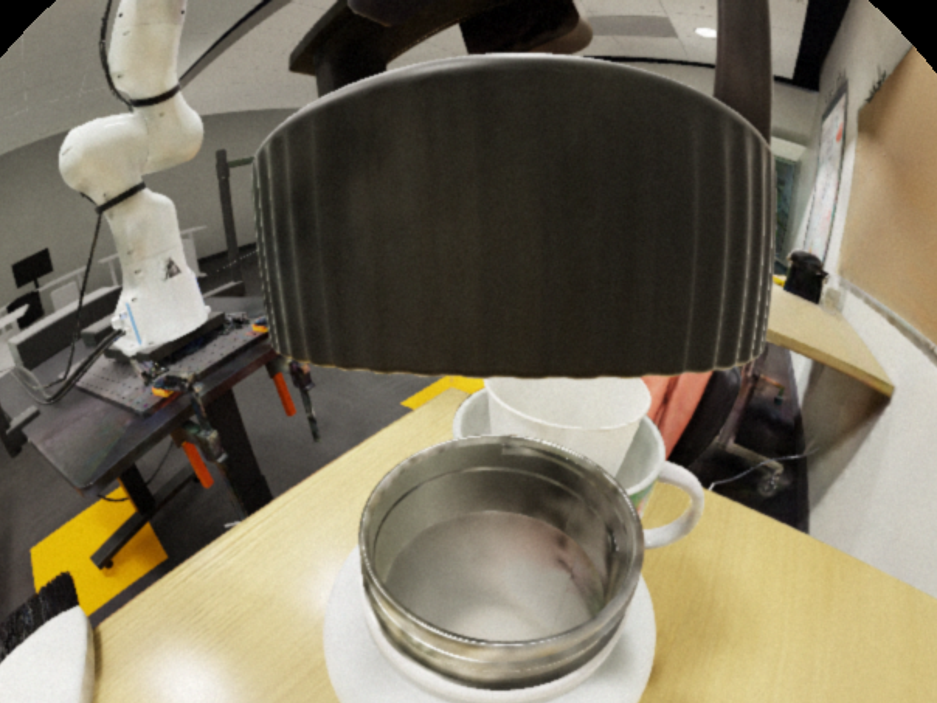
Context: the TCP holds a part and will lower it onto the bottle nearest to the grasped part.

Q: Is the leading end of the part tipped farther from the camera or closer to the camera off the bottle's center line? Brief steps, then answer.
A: If it were straight, the part would be seen about 72° from end-on
It's seen about 82° from end-on
Its top leans 82 - 72 = 10° farther from the camera, so its leading end points closer to the camera
Answer: closer

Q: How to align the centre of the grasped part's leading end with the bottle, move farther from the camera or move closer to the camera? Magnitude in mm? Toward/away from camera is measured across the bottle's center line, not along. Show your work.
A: Leading end at (517, 313), bottle at (503, 516)
Gap along the axis ≈ 41.0 mm
Pushed straight on, it lands at (502, 515)
Its miss has a component of 0.0 px farther from the camera
Scale that way ≈ 3.59 px/mm
Offset = 0.0 / 3.59 = 0.0 mm
Answer: 0.0 mm

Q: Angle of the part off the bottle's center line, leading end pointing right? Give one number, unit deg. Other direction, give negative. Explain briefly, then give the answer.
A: Leading end at (517, 313)
30 mm back along its center line: (510, 112)
If it were straight, that would be at (524, 103)
The difference has a component of 15.2 px left
At about 7.56 px/mm, that's 15.2 / 7.56 = 2.0 mm
Its top leans asin(2.0 / 30) = 4° that way, so its leading end points right
Answer: 4
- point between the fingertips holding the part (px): (485, 21)
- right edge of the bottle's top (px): (645, 525)
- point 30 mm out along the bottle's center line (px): (514, 381)
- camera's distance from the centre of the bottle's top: 8.4 cm
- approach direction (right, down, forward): [0.00, 0.80, 0.60]
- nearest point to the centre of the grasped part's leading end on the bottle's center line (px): (519, 313)
